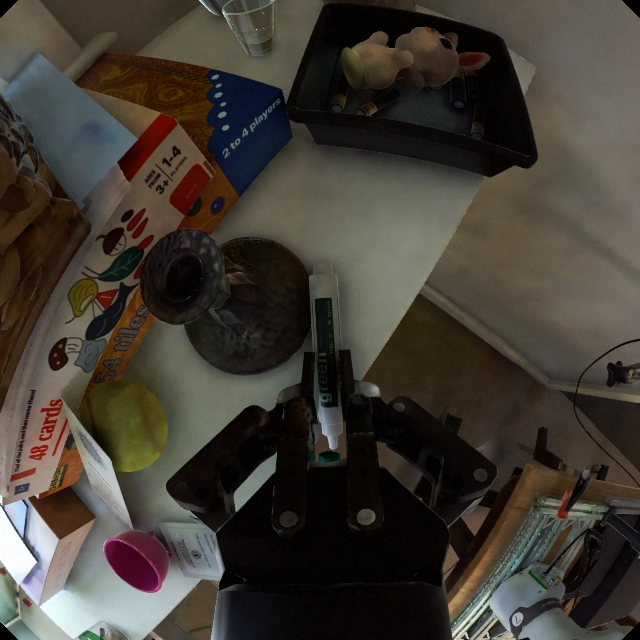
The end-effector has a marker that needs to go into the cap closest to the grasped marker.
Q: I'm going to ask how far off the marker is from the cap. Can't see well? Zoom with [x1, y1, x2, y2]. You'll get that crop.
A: [290, 390, 390, 490]
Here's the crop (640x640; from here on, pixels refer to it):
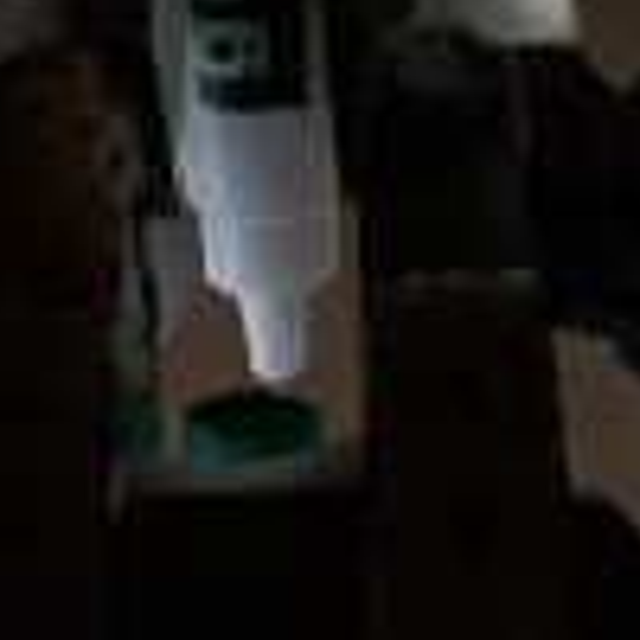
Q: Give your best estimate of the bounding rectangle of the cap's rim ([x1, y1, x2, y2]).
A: [186, 391, 317, 436]
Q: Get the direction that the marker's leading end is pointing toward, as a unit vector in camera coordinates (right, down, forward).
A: [0.06, 1.00, -0.02]
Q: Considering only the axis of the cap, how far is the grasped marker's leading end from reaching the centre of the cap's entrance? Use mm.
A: 3.9 mm
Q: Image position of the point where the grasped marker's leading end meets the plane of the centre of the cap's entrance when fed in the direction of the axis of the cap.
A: (278, 422)
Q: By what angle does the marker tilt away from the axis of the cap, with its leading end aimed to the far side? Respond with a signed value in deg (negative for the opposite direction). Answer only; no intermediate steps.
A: 4
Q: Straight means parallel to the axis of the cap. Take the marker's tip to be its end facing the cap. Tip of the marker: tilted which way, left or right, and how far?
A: 4° to the right
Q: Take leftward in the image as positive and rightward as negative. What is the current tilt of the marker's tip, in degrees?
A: -4°
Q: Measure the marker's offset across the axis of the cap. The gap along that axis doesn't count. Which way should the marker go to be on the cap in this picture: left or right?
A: left
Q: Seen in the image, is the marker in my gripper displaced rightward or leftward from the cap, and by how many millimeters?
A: Rightward, 2.6 mm
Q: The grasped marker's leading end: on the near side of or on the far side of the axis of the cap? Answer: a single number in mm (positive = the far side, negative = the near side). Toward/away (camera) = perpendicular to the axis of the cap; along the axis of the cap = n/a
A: -2.6
